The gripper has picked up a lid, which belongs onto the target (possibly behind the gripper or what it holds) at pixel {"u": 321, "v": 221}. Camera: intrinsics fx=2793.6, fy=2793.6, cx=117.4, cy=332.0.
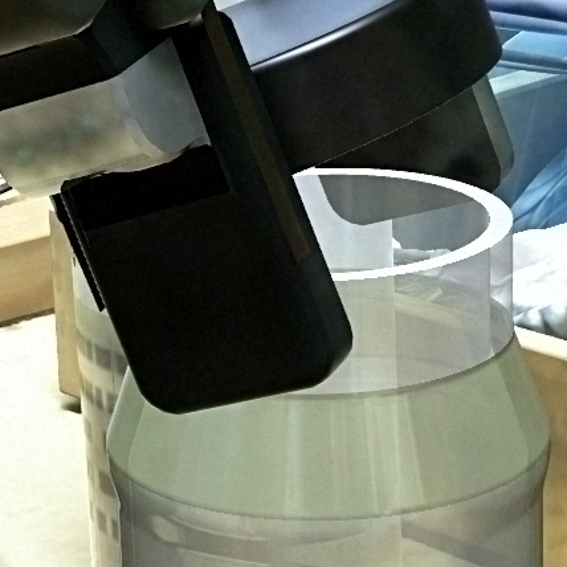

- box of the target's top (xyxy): [131, 168, 511, 281]
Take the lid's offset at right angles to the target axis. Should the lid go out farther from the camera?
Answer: No
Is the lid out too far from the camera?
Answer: Yes
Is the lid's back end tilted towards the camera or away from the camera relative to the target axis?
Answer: away
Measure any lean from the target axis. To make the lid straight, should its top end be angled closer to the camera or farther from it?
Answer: It should be angled closer to the camera.
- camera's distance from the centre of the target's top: 29.7 cm
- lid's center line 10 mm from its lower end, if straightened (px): (275,40)
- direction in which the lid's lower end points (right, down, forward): [0.36, 0.91, 0.22]
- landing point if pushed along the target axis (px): (281,217)
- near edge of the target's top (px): (324,282)
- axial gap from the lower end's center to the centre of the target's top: 9.3 mm
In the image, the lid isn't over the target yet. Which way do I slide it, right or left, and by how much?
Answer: Right, 4.2 mm
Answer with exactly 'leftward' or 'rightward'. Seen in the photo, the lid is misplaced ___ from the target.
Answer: leftward
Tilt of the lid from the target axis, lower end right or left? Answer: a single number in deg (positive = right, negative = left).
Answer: +19
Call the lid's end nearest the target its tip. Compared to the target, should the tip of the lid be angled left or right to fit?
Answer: Left.
